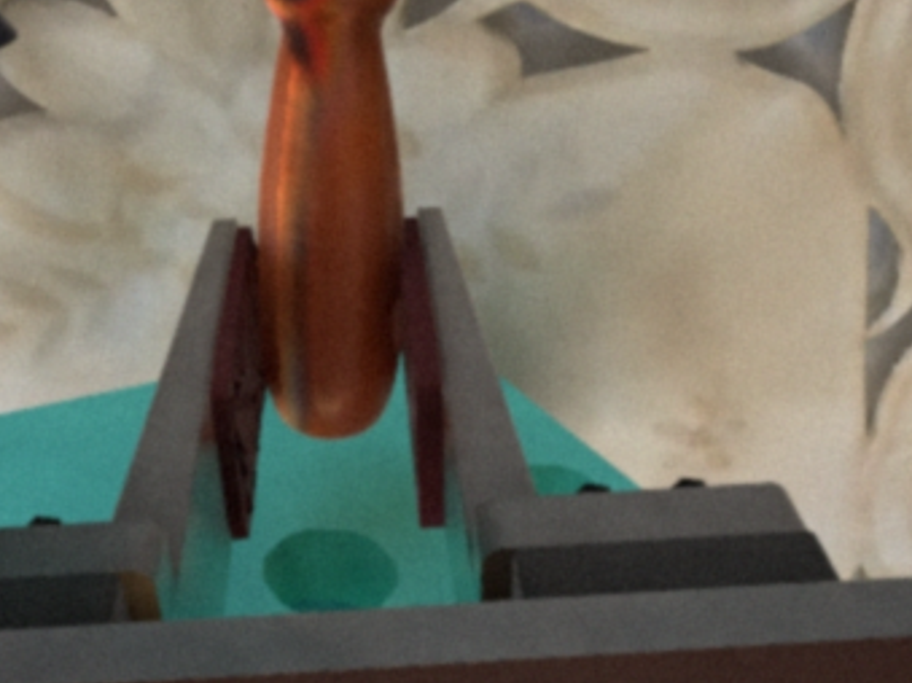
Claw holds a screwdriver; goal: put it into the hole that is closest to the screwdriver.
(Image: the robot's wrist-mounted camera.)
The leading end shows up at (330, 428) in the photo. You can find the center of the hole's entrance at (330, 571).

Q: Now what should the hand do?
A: Swing the screwdriver's rear end 5° right and 6° to the near side, pivoting on its leading end. Move the screwdriver 2.1 mm right and 2.5 mm to the far side. Then guide it straight in.
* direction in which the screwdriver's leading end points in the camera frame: [-0.02, 0.92, 0.40]
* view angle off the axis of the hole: 49°
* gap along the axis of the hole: 28.9 mm
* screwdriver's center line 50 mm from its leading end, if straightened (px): (362, 89)
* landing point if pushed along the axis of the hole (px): (316, 580)
